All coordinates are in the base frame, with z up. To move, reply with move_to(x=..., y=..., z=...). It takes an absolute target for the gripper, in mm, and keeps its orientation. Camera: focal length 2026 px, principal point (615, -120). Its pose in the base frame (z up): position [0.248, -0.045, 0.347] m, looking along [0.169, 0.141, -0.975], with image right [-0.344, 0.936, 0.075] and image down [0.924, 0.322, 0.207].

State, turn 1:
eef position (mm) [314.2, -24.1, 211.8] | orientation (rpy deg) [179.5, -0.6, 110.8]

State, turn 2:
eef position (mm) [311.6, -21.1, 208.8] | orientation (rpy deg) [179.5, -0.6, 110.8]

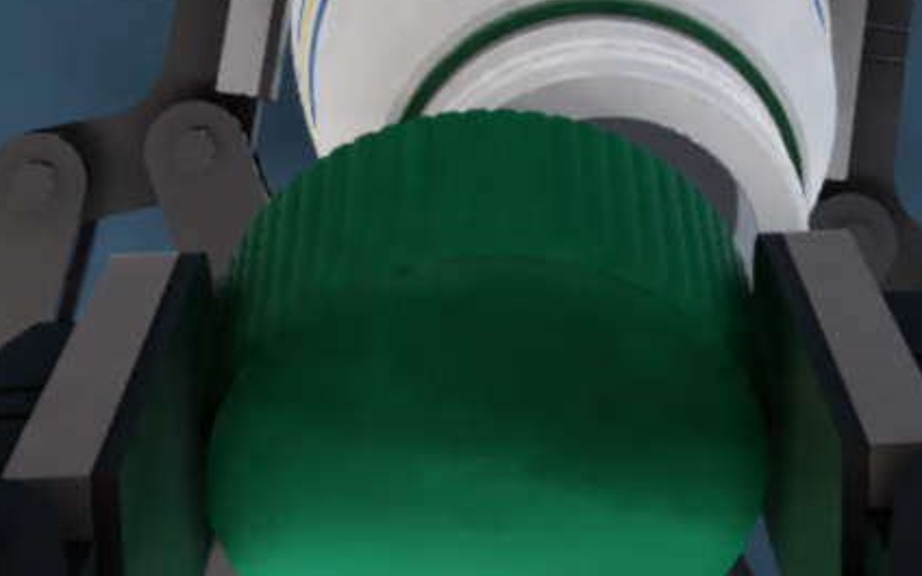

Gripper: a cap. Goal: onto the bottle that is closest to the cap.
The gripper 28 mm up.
move_to(x=311.6, y=-21.1, z=236.8)

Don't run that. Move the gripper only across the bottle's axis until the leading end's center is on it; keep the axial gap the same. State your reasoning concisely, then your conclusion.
Now at [311.6, -21.1, 208.8]
Move by [-4.9, 8.7, 0.0]
x: 311.6 - 4.9 = 306.7
y: -21.1 + 8.7 = -12.4
z: 208.8 + 0.0 = 208.8
So: move_to(x=306.7, y=-12.4, z=208.8)
